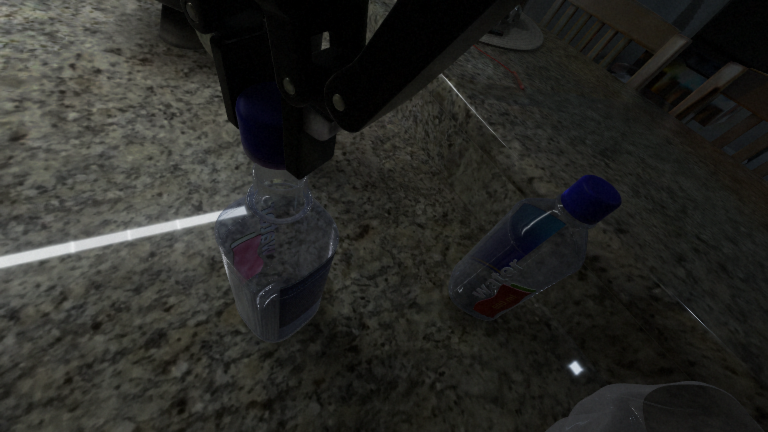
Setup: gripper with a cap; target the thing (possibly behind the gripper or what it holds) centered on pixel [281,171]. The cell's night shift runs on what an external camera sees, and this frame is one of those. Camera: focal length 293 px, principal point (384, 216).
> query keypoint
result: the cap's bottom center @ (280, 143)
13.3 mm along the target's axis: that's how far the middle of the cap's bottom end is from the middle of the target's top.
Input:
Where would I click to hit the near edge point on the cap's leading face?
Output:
(280, 170)
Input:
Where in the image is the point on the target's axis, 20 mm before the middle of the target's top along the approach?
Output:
(281, 138)
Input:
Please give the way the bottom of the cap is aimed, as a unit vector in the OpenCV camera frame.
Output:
[-0.24, 0.52, 0.82]
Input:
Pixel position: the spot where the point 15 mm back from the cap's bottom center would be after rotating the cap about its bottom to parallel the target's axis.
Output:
(280, 114)
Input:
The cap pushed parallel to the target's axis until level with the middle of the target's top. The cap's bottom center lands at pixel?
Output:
(280, 165)
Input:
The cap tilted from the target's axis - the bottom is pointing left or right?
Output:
Right
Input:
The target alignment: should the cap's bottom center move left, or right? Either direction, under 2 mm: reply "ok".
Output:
ok
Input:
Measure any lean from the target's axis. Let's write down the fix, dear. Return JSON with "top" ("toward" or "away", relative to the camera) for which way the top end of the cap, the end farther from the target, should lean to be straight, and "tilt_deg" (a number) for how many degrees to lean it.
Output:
{"top": "away", "tilt_deg": 5}
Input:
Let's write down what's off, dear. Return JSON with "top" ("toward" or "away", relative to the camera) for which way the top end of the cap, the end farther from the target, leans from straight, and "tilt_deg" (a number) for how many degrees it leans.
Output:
{"top": "toward", "tilt_deg": 5}
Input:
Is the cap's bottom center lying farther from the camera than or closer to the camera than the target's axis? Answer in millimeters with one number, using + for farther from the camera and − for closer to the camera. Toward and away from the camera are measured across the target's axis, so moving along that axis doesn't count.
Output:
4.3
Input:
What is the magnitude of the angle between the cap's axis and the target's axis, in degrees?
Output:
6
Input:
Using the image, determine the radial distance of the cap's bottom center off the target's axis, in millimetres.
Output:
4.3
